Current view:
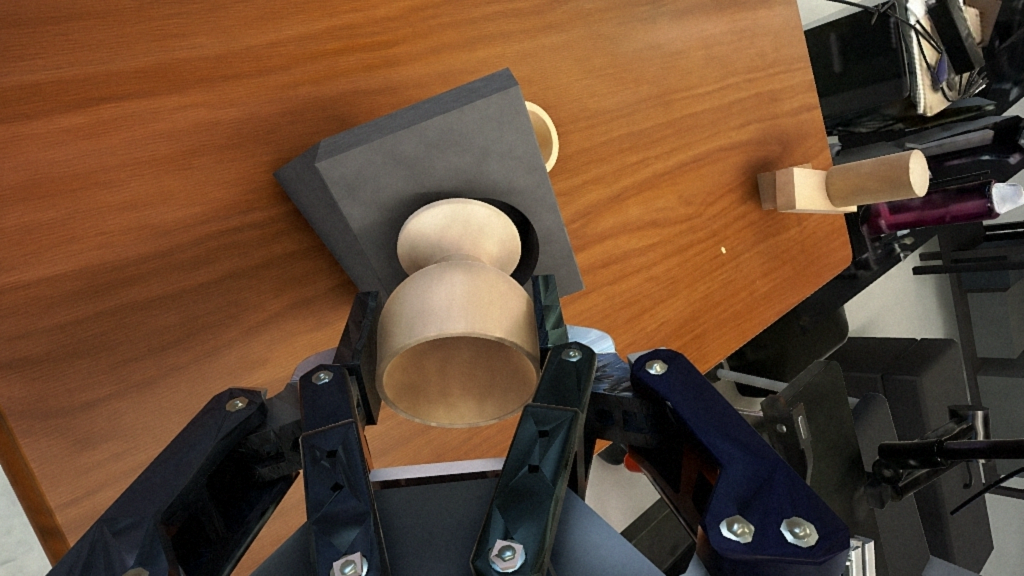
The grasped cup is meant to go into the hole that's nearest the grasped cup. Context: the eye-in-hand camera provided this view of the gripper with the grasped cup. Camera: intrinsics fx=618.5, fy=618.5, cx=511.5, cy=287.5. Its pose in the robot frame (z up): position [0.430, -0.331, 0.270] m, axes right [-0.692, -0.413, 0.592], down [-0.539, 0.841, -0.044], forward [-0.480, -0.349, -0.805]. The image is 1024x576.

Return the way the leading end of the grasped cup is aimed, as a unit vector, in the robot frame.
[0.11, -0.82, -0.56]

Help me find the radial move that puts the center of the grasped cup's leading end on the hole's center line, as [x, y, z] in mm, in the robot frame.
[-10.9, 0.9, -0.8]

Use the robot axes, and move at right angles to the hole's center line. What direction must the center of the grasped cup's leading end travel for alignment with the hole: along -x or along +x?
-x

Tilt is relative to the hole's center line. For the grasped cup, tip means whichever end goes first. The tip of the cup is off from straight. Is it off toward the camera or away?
toward

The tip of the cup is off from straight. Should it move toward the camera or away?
away

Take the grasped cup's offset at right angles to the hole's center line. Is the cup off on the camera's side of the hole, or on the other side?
the camera's side

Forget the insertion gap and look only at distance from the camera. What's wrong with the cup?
Too close to the camera.

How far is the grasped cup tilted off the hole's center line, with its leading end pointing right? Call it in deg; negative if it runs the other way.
7

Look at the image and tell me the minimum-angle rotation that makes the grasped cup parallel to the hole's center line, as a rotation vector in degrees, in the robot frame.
[13, 5, -4]

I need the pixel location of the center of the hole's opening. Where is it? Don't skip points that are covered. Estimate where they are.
[478, 254]

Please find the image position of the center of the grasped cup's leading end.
[459, 244]

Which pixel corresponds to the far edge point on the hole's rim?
[488, 305]

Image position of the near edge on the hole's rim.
[466, 198]

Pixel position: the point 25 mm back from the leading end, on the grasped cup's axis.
[460, 298]

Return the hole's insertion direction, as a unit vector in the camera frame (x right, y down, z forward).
[-0.16, -0.53, 0.83]

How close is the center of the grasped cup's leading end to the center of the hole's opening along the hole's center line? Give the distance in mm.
6.7 mm

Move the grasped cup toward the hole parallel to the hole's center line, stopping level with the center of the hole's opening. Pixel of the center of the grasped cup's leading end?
[457, 235]
